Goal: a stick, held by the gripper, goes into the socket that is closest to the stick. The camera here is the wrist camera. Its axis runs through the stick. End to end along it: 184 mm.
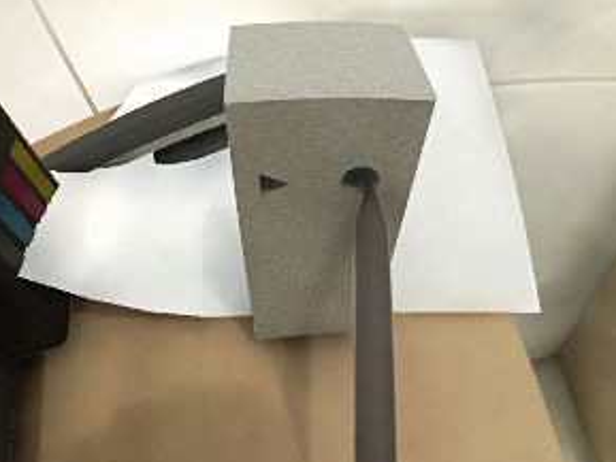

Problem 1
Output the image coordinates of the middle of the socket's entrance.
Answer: (360, 180)
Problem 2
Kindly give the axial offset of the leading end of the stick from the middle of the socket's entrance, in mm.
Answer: 0.2 mm
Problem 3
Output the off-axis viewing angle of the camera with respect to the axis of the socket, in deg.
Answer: 46 degrees
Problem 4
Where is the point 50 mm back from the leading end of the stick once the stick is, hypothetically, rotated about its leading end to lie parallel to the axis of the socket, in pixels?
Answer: (408, 362)
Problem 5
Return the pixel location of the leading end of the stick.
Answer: (369, 181)
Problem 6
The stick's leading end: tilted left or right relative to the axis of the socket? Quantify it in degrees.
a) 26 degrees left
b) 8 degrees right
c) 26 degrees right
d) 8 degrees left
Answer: b
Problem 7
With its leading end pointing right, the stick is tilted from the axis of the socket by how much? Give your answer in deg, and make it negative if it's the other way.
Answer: +8
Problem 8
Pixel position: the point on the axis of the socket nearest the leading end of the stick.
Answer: (360, 181)
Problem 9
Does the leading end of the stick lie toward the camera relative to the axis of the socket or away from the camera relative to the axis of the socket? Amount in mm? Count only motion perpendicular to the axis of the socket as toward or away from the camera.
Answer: away, 0.7 mm
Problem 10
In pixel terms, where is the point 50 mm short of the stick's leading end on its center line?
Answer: (374, 371)
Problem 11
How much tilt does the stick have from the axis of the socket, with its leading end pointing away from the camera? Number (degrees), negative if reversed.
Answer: -3
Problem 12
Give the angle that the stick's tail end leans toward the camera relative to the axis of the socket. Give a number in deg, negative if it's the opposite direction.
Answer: -3
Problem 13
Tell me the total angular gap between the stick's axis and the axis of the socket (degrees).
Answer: 9 degrees
